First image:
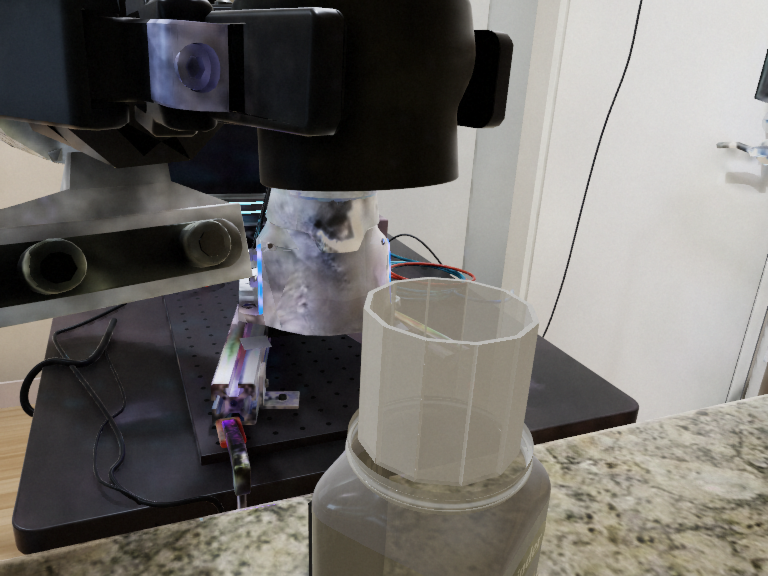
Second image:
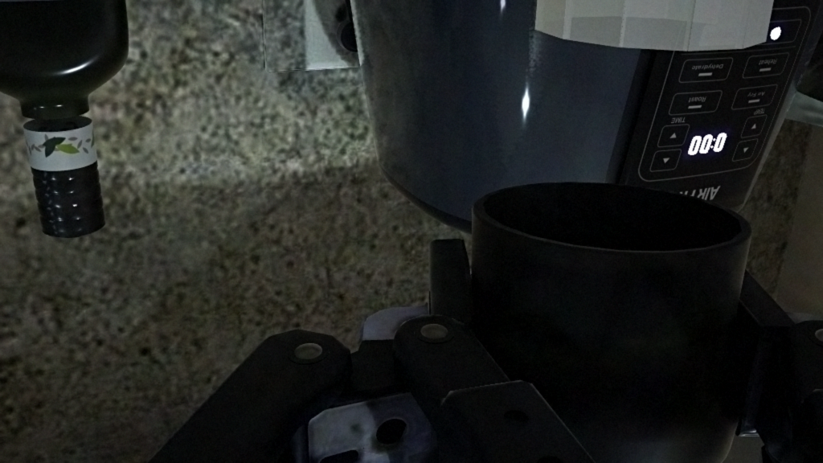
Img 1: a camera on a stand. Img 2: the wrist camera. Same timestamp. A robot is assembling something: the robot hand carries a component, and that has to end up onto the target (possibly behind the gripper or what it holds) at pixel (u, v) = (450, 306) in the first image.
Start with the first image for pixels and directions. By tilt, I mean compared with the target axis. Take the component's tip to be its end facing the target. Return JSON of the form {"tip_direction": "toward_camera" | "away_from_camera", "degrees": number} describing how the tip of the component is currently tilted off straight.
{"tip_direction": "toward_camera", "degrees": 4}
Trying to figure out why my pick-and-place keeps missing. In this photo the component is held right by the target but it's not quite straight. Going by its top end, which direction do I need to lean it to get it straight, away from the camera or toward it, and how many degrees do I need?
Toward the camera, 4°
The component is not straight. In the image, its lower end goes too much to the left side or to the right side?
right
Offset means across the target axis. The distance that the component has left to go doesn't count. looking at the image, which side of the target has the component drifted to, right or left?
left
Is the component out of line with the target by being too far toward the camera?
No
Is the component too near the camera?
No
